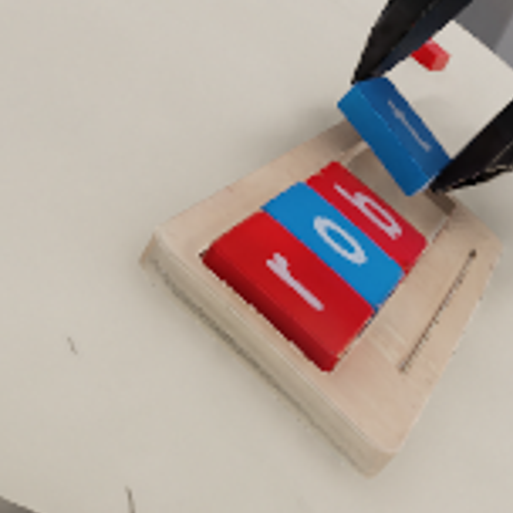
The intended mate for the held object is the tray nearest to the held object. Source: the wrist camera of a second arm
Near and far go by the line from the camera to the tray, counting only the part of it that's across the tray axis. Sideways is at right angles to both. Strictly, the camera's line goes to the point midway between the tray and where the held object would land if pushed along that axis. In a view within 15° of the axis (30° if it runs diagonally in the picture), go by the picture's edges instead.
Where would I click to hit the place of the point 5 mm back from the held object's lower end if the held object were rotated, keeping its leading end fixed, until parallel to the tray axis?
[395, 130]
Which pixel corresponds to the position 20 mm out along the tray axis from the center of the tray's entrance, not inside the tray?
[429, 133]
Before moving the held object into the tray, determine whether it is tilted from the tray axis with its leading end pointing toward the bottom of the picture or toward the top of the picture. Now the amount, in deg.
up, 13.1 degrees
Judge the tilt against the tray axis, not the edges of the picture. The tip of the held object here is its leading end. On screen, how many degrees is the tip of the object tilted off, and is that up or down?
13.1°, up
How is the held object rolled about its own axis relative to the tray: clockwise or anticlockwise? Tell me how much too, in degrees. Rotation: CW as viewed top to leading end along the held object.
clockwise, 5.4 degrees
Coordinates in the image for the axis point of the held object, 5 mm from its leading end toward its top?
[398, 133]
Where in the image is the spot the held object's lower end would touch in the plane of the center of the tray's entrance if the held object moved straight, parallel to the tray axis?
[375, 165]
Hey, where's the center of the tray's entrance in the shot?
[396, 187]
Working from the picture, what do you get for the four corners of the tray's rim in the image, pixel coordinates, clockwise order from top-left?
[322, 169], [375, 132], [457, 204], [421, 255]
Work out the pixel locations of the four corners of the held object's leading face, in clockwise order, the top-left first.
[333, 103], [368, 94], [436, 182], [407, 199]
